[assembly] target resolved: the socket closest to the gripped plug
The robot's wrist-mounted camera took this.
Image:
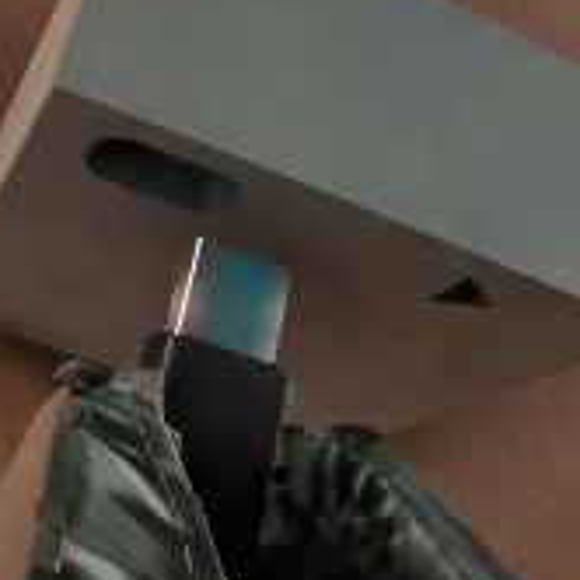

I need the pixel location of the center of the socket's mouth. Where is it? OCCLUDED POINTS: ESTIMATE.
(165, 178)
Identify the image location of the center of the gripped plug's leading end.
(240, 256)
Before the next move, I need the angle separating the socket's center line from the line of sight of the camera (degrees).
61.6 deg
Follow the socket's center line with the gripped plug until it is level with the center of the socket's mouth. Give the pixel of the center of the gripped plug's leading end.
(248, 216)
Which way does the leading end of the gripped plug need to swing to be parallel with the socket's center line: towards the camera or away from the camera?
away
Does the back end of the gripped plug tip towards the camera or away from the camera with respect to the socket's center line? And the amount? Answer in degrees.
away, 2.4 deg
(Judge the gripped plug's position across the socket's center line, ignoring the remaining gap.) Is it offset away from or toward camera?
Away
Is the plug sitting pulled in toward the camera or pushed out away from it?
Pushed out away from the camera, 3 mm.
